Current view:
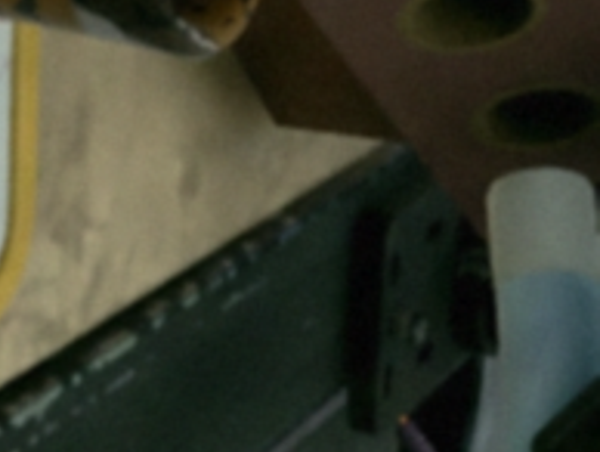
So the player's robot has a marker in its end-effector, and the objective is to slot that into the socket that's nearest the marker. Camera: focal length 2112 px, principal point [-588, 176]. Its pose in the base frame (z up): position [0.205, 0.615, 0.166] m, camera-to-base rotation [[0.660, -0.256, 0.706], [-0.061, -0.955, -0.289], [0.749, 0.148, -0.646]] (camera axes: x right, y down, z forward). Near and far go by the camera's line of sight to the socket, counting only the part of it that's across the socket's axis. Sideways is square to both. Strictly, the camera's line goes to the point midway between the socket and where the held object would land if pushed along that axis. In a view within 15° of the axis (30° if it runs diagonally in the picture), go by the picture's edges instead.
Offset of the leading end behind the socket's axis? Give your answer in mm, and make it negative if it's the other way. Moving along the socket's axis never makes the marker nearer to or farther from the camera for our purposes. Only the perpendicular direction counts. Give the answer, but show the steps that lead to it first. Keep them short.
Leading end at [539, 188], socket at [540, 117]
Gap along the axis ≈ 18.7 mm
Pushed straight in, it lands at [526, 115]
Its miss has a component of 4.1 px toward the viewer
Scale that way ≈ 2.31 px/mm
Offset = 4.1 / 2.31 = 1.8 mm
=> -1.8

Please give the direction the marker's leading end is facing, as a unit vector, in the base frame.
[0.67, 0.67, -0.30]

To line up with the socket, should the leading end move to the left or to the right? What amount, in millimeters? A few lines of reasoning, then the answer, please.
Leading end at [539, 188], socket at [540, 117]
Gap along the axis ≈ 18.7 mm
Pushed straight in, it lands at [526, 115]
Its miss has a component of 12.7 px to the left
Scale that way ≈ 5.1 px/mm
Offset = 12.7 / 5.1 = 2.5 mm
=> right, 2.5 mm

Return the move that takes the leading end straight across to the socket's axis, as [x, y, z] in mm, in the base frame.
[2.0, -0.7, 2.2]

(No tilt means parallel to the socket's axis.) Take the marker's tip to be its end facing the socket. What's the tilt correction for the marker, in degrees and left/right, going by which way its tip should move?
4° left

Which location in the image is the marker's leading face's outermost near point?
[535, 165]

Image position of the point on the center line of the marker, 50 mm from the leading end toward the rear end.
[558, 398]

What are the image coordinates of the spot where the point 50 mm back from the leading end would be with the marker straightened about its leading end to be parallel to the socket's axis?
[575, 398]
